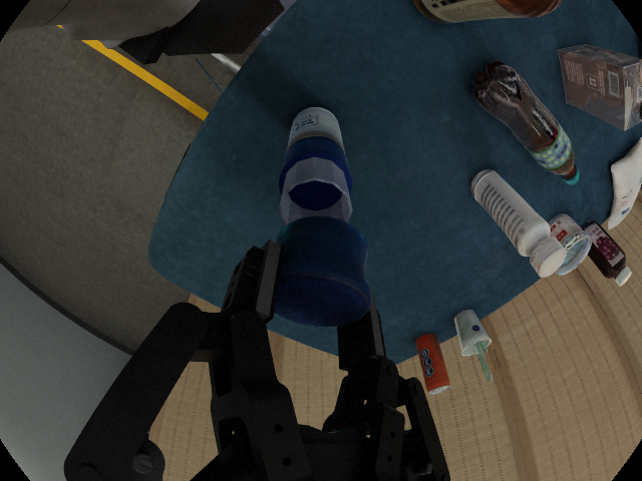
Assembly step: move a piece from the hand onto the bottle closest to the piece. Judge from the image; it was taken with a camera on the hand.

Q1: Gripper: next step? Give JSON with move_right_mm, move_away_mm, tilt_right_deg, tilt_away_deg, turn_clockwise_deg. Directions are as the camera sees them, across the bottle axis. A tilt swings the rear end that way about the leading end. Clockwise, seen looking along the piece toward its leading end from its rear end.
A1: {"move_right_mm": -2.9, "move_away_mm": -11.5, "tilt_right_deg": 6, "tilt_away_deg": -8, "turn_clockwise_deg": 0}
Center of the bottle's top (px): [315, 211]
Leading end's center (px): [321, 249]
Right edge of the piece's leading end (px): [367, 252]
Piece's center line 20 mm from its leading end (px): [318, 282]
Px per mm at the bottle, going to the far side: 1.6
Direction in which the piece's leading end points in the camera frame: [0.08, -0.73, 0.67]
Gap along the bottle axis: 17.9 mm
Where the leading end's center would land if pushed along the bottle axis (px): [321, 228]
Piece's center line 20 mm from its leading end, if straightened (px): [322, 279]
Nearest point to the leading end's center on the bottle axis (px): [315, 231]
